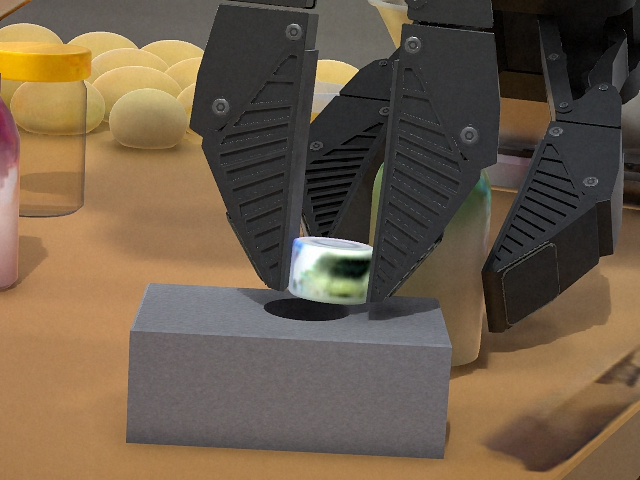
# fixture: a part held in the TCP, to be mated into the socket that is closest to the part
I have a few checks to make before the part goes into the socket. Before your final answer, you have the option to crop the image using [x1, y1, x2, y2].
[210, 180, 440, 410]
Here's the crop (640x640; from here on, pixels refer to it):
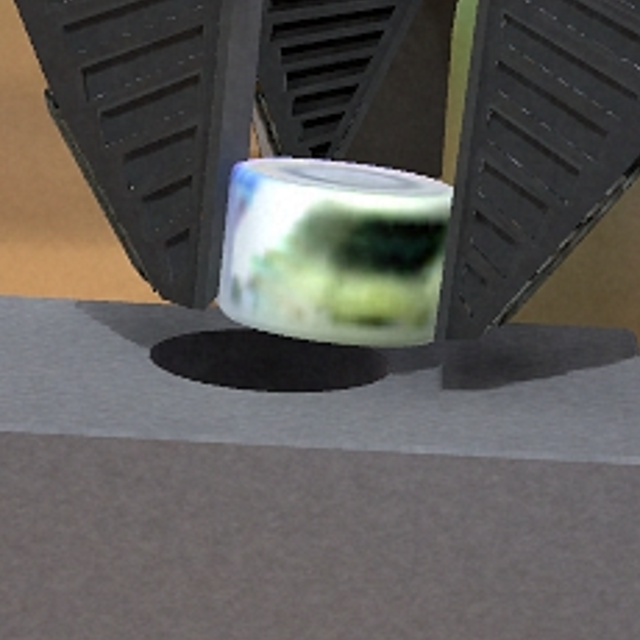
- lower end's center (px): x=329, y=325
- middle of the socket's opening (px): x=270, y=360
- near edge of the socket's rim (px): x=268, y=392
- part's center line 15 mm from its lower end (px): x=348, y=176
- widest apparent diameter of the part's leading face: 233 px
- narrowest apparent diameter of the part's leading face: 37 px
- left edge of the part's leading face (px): x=213, y=311
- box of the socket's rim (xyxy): [148, 329, 391, 392]
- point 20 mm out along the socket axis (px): x=281, y=161
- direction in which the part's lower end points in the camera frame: [-0.12, 0.98, 0.13]
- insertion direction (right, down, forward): [-0.06, 0.97, 0.22]
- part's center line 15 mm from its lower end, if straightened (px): x=338, y=177
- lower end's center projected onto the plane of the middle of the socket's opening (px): x=328, y=354

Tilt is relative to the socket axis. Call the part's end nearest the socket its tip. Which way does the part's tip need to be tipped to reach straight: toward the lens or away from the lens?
Away from the lens, by 5°.

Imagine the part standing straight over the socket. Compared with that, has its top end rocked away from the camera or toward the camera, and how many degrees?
Away from the camera, 5 degrees.

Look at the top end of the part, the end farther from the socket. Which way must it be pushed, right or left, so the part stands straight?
Left

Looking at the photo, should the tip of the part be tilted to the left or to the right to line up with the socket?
To the right.

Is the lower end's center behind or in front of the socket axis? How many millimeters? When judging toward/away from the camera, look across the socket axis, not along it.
behind, 3.6 mm
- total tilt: 6°
